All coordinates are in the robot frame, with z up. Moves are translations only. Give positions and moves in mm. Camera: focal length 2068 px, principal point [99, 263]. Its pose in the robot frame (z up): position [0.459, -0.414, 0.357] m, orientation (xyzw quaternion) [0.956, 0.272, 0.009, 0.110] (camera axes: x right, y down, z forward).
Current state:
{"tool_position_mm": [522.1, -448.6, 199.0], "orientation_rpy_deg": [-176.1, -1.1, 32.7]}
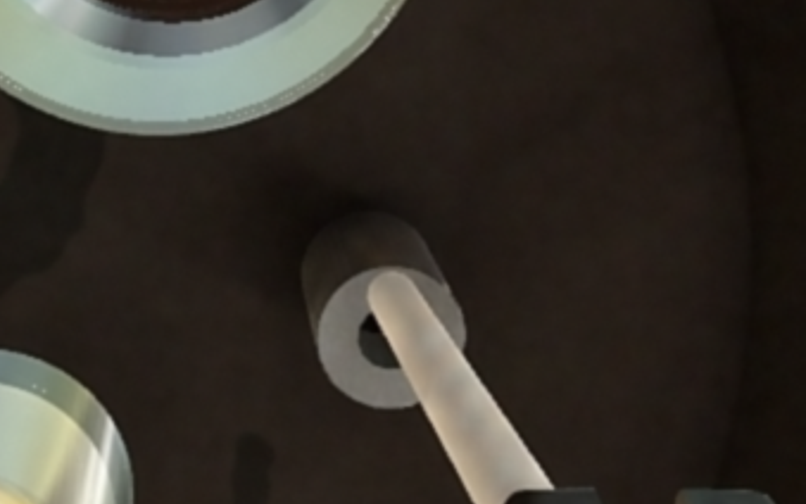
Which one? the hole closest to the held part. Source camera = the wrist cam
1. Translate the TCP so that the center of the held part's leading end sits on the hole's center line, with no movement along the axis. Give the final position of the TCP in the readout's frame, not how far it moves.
[527.6, -455.9, 199.0]
